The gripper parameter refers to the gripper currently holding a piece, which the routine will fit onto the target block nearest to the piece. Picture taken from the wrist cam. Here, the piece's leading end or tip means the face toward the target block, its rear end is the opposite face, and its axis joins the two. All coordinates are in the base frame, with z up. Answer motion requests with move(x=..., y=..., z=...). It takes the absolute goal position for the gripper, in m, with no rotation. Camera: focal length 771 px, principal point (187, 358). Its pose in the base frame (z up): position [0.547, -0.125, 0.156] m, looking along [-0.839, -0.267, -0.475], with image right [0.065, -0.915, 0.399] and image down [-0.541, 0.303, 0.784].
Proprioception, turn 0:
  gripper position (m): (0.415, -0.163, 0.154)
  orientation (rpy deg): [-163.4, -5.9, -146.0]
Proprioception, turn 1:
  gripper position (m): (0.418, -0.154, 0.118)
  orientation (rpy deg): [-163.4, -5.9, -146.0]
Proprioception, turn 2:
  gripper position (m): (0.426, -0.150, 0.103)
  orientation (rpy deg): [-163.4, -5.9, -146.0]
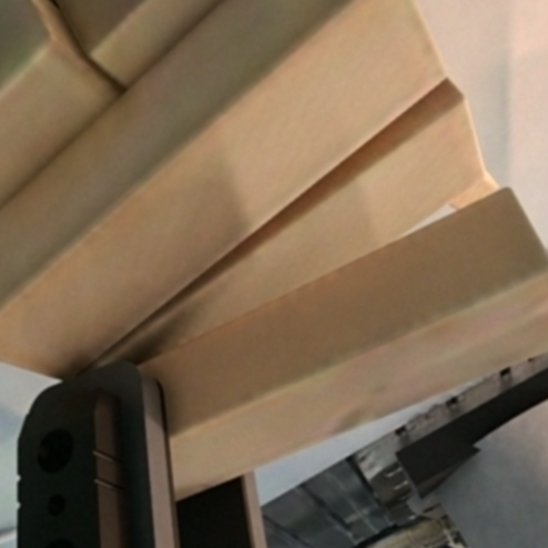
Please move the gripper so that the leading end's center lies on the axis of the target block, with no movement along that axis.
move(x=0.428, y=-0.152, z=0.103)
